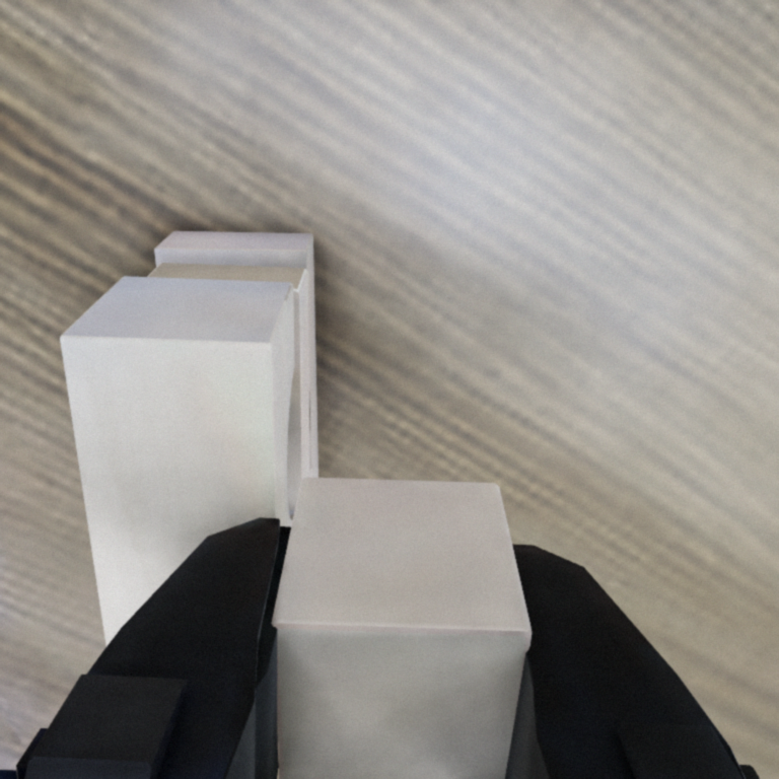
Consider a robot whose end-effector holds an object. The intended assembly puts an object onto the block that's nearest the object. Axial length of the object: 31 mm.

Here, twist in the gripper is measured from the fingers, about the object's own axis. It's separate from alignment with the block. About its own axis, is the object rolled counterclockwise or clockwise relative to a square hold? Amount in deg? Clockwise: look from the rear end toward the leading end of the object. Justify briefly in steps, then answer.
Across its leading end, its midline runs from [302, 555] to [490, 560]
Square in the fingers, that would run from [302, 553] to [490, 562]
So it's rolled about 1° counterclockwise
=> 1° counterclockwise
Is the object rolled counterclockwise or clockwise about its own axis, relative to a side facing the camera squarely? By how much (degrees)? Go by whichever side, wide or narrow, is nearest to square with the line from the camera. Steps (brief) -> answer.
Across its leading end, its midline runs from [302, 555] to [490, 560]
Square to the camera, that would run from [302, 558] to [490, 557]
So it's rolled about 2° clockwise
=> 2° clockwise
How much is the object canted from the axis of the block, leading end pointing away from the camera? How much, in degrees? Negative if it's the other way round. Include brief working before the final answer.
Leading end at [396, 557]
30 mm back along its center line: [397, 717]
If it were straight, that would be at [399, 715]
The difference has a component of 2.8 px away from the camera
At about 6.34 px/mm, that's 2.8 / 6.34 = 0.4 mm
Its rear end leans asin(0.4 / 30) = 1° that way, so its leading end points toward the camera
=> -1
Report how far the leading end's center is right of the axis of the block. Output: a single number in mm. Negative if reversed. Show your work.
Leading end at [396, 557], block at [181, 524]
Gap along the axis ≈ 4.1 mm
Pushed straight on, it lands at [396, 541]
Its miss has a component of 214.4 px right
Scale that way ≈ 6.39 px/mm
Offset = 214.4 / 6.39 = 33.6 mm
=> 33.6
